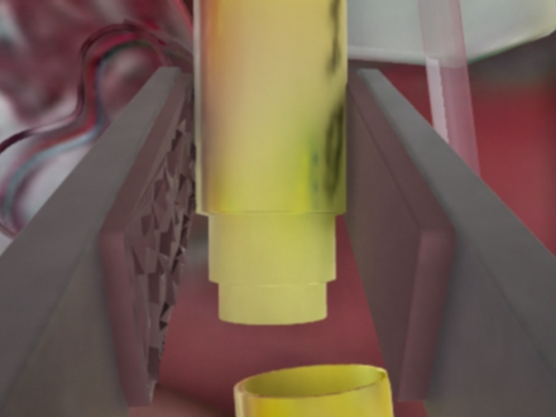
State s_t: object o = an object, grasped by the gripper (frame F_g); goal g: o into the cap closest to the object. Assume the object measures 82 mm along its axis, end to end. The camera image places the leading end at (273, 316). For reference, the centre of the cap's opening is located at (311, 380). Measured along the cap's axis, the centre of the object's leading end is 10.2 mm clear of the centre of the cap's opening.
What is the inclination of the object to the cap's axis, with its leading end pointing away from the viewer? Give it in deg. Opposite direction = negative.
3

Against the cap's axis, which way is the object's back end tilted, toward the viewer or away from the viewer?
Toward

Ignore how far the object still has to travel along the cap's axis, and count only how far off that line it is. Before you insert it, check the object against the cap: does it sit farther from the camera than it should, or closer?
Farther

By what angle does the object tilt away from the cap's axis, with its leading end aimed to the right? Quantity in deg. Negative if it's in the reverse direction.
-5
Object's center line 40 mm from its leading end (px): (270, 64)
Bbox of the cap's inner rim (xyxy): [244, 365, 378, 397]
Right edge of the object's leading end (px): (326, 315)
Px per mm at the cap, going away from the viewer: 1.4
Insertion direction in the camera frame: [0.09, 1.00, -0.03]
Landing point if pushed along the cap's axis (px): (278, 380)
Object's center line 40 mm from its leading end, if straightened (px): (250, 69)
